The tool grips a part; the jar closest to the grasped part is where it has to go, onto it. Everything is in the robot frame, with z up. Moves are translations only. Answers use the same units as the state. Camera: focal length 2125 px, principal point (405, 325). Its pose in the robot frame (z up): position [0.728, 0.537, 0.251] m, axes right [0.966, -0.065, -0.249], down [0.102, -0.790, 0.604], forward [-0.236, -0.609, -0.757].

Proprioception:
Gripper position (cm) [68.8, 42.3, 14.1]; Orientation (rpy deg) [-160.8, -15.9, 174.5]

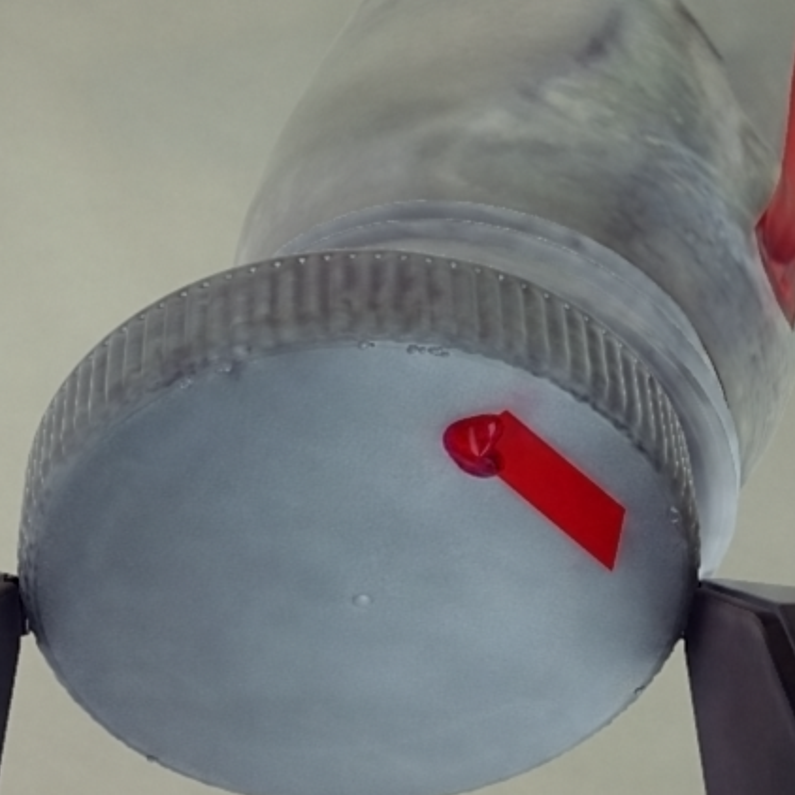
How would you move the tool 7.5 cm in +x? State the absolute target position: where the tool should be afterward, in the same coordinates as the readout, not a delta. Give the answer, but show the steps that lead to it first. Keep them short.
Now at [68.8, 42.3, 14.1]
Move by [7.5, 0.0, 0.0]
x: 68.8 + 7.5 = 76.3
y: 42.3 + 0.0 = 42.3
z: 14.1 + 0.0 = 14.1
Answer: [76.3, 42.3, 14.1]
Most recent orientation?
[-160.8, -15.9, 174.5]
